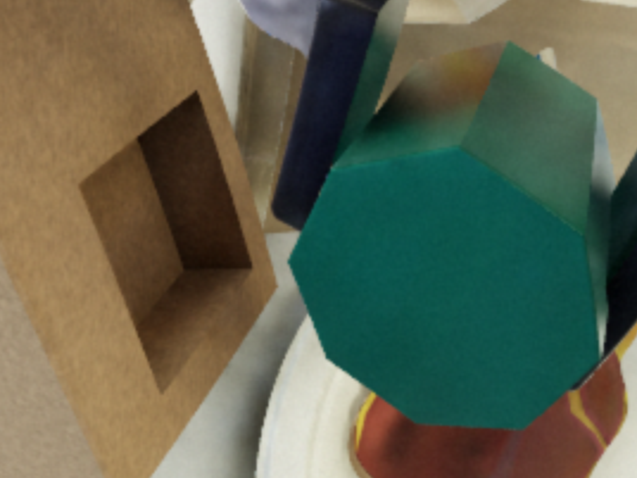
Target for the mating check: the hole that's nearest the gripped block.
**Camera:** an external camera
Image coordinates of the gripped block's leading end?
(358, 236)
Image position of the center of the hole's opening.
(182, 233)
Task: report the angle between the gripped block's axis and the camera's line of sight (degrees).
62.8°
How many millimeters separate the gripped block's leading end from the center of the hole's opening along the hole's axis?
32.5 mm
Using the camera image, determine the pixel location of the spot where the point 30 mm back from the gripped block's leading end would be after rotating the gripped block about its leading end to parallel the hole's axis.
(555, 234)
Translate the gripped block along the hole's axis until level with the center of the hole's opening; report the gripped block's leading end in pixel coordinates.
(179, 242)
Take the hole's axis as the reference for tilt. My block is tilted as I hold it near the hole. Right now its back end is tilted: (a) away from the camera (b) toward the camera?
b
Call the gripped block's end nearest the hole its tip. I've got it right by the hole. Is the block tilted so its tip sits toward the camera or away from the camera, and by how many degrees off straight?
Tip away from the camera, 9.9°
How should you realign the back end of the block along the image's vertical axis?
Tilt it down
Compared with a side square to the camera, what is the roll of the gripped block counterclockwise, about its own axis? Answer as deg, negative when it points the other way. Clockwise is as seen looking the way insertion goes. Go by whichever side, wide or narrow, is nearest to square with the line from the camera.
27.3
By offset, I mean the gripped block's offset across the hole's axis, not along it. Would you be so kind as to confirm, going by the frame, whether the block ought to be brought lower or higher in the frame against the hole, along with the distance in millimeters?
Higher, 1.5 mm
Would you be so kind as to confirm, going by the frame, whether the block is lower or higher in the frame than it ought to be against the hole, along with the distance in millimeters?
Lower, 1.5 mm
